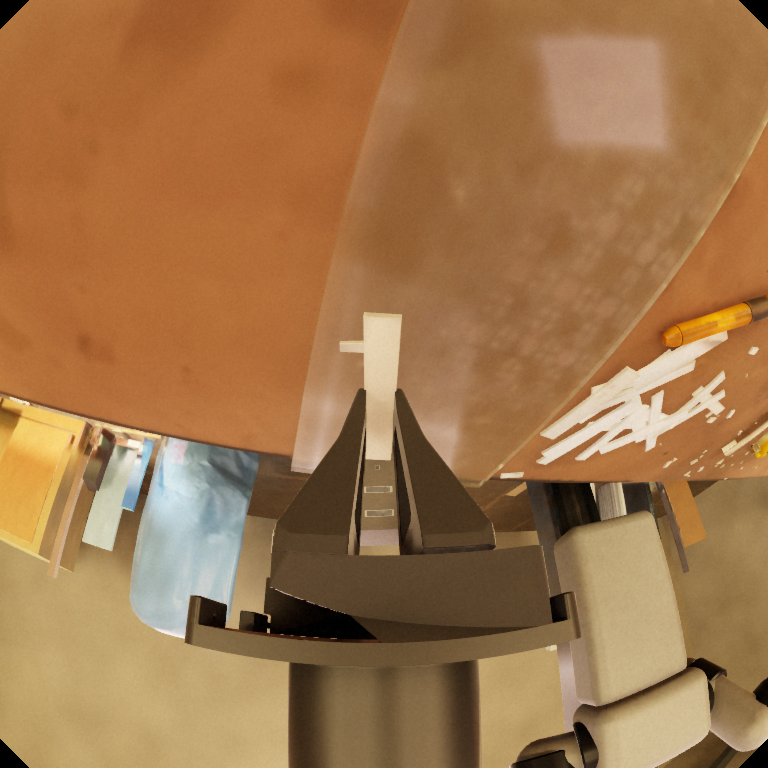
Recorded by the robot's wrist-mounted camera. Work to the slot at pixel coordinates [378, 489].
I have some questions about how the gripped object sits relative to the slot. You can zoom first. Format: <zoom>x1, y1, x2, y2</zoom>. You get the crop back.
<zoom>310, 390, 440, 520</zoom>
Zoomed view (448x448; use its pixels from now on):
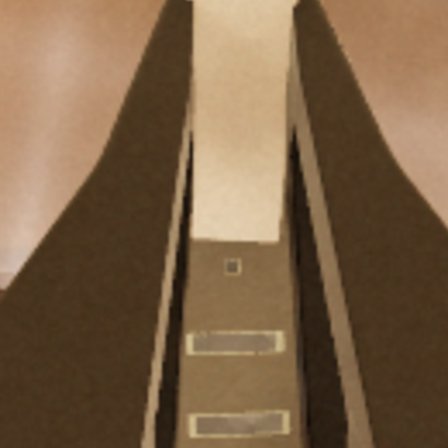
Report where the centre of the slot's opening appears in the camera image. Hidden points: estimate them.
(235, 343)
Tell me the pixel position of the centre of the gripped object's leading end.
(235, 234)
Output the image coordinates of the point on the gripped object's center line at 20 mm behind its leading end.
(236, 151)
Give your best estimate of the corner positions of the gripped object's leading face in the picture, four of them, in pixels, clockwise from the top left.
(192, 224), (279, 229), (278, 244), (191, 238)
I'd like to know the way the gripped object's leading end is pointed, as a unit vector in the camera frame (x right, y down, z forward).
[-0.02, 0.72, 0.70]
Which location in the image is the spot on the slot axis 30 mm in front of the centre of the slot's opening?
(235, 257)
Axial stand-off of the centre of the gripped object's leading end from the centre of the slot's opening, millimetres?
26.1 mm
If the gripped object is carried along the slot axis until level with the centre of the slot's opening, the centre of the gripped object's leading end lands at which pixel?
(235, 310)
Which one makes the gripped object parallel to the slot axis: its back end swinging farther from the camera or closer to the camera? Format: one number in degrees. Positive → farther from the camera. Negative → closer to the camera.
-5
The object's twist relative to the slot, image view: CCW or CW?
CW
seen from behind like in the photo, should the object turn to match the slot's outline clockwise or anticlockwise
anticlockwise
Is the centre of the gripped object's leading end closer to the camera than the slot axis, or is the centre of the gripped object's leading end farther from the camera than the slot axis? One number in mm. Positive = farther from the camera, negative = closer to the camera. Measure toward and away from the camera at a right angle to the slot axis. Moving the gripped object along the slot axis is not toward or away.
6.0
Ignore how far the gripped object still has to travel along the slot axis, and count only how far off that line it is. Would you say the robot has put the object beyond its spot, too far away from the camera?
Yes
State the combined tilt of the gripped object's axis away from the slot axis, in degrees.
5
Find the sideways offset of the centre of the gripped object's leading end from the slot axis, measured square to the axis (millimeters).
6.0
